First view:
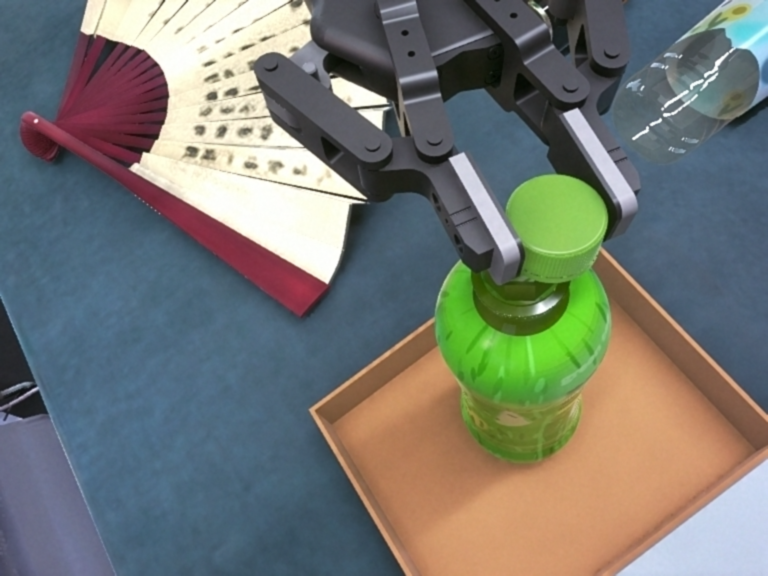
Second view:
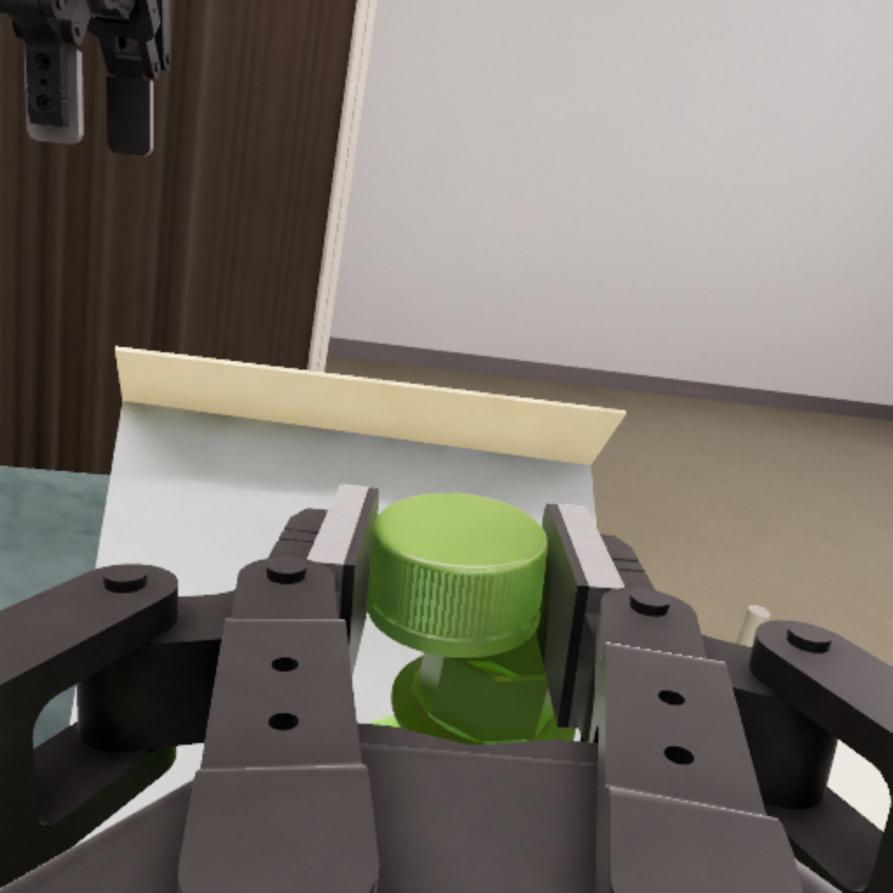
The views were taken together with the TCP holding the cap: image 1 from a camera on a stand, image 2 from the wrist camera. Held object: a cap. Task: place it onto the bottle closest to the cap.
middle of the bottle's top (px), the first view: [520, 252]
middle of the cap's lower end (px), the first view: [549, 241]
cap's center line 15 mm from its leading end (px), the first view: [556, 214]
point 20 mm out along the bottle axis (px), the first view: [520, 220]
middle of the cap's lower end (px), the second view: [452, 607]
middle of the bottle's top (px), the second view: [500, 639]
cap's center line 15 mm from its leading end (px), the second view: [460, 530]
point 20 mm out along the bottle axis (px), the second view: [525, 537]
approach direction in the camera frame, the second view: [-0.18, 0.92, 0.35]
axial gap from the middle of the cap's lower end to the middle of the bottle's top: 3.4 mm
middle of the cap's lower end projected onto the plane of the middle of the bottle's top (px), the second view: [449, 624]
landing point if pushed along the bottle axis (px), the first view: [549, 246]

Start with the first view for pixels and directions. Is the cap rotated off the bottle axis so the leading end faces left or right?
left

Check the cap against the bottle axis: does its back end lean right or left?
right

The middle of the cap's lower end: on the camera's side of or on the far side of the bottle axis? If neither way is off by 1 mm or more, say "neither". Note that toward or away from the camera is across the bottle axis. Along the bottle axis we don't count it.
far side

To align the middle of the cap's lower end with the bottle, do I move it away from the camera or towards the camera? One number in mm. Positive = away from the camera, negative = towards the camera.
-2.7

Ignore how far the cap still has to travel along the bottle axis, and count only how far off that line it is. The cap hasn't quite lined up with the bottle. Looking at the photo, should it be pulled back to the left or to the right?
It should be pulled back to the left.

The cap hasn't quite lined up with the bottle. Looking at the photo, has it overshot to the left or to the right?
It has overshot to the right.

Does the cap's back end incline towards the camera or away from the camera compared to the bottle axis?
away
